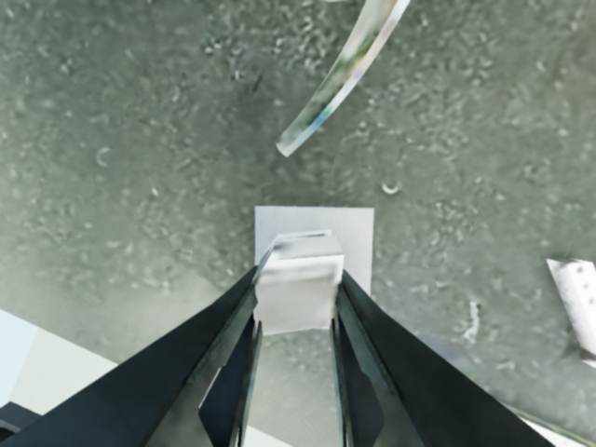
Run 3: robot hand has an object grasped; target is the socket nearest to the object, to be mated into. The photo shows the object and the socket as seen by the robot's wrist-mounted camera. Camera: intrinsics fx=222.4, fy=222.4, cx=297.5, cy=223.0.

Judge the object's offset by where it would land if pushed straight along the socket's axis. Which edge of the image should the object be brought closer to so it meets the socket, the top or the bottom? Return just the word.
bottom

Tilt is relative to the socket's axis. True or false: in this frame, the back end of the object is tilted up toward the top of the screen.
False

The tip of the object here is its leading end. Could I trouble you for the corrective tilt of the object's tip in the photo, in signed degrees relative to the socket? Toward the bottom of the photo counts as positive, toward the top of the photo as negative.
+12°

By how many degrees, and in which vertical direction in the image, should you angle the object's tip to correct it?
12° down
